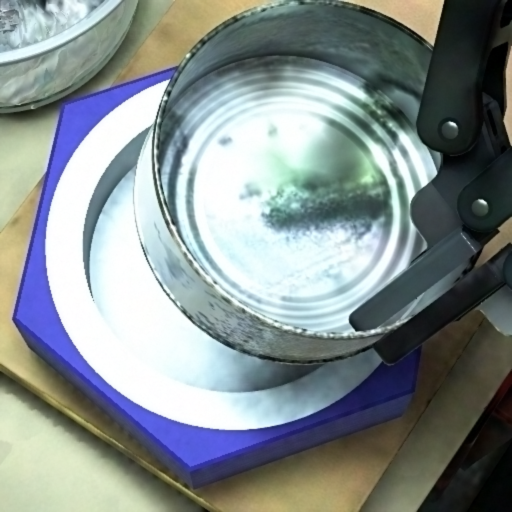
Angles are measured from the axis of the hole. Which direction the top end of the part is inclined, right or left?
It is inclined to the right.
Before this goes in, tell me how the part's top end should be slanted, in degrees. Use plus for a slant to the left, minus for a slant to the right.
+12°
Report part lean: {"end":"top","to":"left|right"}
{"end":"top","to":"right"}
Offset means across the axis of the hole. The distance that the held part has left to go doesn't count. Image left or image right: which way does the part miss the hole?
Image right
